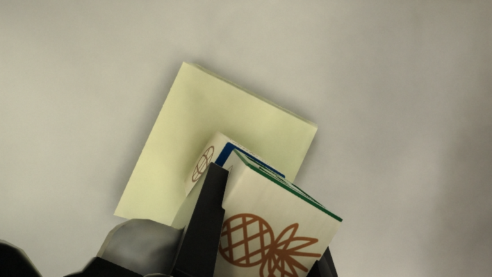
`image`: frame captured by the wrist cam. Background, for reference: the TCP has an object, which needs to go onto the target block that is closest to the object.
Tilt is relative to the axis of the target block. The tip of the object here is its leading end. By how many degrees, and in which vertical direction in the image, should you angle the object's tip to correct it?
6° up
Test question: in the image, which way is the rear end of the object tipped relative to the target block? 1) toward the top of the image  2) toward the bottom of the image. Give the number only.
1
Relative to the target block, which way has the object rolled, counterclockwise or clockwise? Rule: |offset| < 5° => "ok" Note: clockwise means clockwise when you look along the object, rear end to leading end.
ok
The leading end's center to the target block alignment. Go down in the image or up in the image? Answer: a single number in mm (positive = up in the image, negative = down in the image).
0.5
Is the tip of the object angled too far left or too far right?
Too far right
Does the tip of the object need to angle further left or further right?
Further left
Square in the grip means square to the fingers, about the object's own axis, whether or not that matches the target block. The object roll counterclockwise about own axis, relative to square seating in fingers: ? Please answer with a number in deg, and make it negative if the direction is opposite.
-1
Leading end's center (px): [247, 203]
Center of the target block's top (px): [239, 191]
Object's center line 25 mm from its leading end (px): [263, 236]
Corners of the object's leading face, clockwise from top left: [233, 147], [301, 188], [259, 257], [189, 220]
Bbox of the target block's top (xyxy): [186, 141, 286, 236]
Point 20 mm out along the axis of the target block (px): [254, 214]
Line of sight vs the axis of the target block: 27°
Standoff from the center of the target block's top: 10.8 mm
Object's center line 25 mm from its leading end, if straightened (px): [273, 244]
